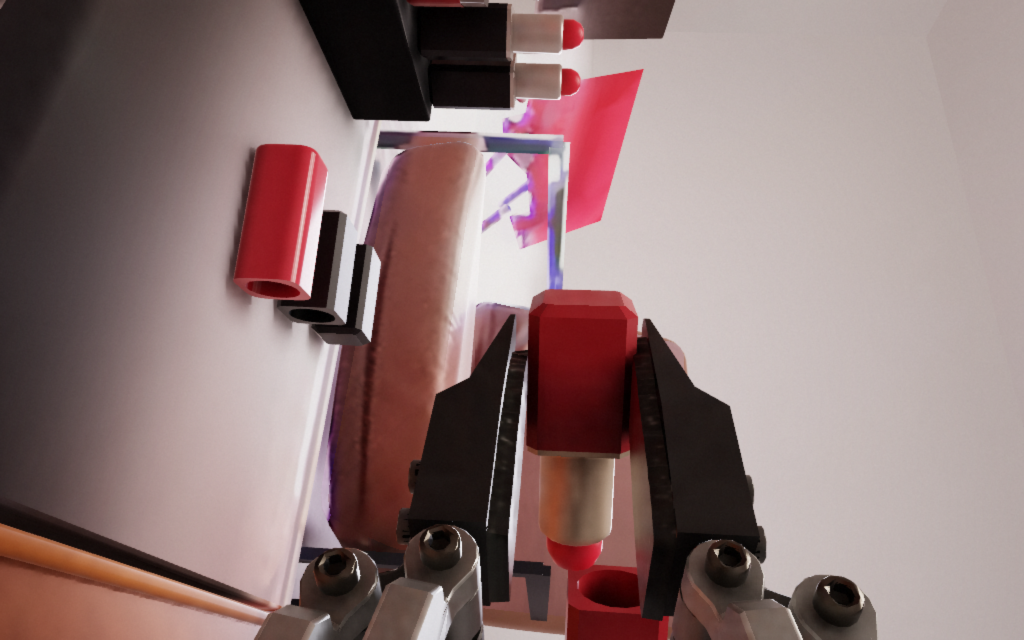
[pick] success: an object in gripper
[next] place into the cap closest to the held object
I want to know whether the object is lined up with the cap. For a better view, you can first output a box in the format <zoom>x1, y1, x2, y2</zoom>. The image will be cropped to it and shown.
<zoom>400, 280, 740, 620</zoom>
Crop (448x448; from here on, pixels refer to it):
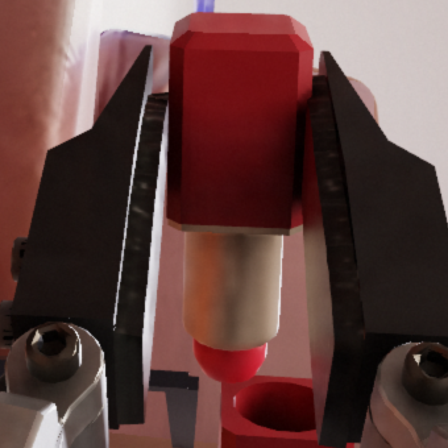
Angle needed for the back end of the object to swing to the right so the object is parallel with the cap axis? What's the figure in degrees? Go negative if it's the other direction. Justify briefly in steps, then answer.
Leading end at x=228, y=376
50 mm back along its center line: x=238, y=81
If it were straight, that would be at x=243, y=75
The difference has a component of 3.3 px to the left
At about 6.49 px/mm, that's 3.3 / 6.49 = 0.5 mm
Its back end leans asin(0.5 / 50) = 1° that way, so its leading end points to the right
Final answer: 1
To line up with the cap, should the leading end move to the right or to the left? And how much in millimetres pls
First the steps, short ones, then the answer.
Leading end at x=228, y=376, cap at x=284, y=405
Gap along the axis ≈ 4.3 mm
Pushed straight in, it lands at x=227, y=400
Its miss has a component of 57.4 px to the left
Scale that way ≈ 6.14 px/mm
Offset = 57.4 / 6.14 = 9.3 mm
Final answer: Right, 9.3 mm
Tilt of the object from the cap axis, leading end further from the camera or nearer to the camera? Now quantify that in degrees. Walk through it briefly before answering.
Leading end at x=228, y=376
50 mm back along its center line: x=238, y=81
If it were straight, that would be at x=243, y=75
The difference has a component of 4.9 px nearer to the camera
At about 1.08 px/mm, that's 4.9 / 1.08 = 4.5 mm
Its back end leans asin(4.5 / 50) = 5° that way, so its leading end points further from the camera
Final answer: Further, 5°
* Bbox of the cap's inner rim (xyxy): [234, 381, 335, 432]
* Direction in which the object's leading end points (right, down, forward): [-0.01, 0.97, 0.23]
